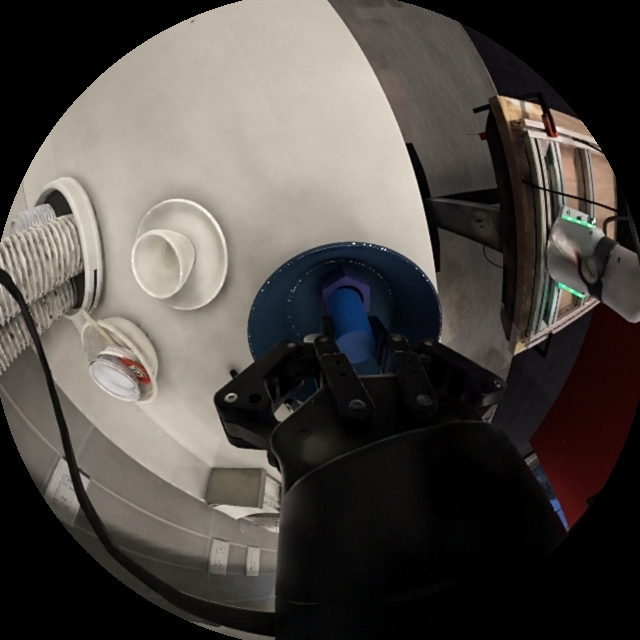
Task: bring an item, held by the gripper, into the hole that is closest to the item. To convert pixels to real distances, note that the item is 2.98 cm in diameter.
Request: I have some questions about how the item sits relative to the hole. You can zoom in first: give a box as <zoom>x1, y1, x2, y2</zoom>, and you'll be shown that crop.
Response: <zoom>300, 240, 400, 340</zoom>
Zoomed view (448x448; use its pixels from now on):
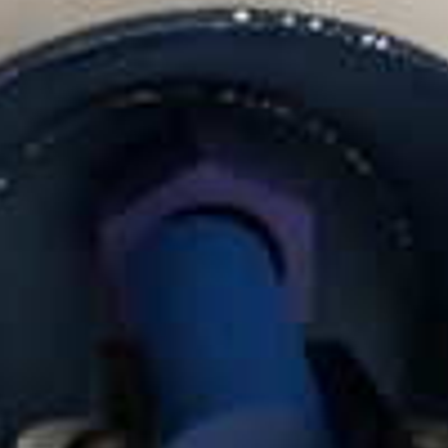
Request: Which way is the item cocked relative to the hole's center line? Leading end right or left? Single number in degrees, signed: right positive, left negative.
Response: 1
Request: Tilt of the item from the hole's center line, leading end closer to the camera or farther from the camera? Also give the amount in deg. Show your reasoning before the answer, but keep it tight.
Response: If it were straight, the item would be seen about 27° from end-on
It's seen about 31° from end-on
Its tail end leans 31 - 27 = 4° farther from the camera, so its leading end points closer to the camera
=> 4° closer
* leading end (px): (198, 282)
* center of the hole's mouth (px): (209, 274)
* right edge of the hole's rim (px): (283, 254)
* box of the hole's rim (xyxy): [132, 203, 284, 341]
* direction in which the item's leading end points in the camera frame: [-0.03, -0.57, 0.82]
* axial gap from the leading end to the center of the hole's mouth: 2.4 mm
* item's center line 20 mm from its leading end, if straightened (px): (211, 331)
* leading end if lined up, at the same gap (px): (210, 280)
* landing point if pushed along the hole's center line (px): (196, 277)
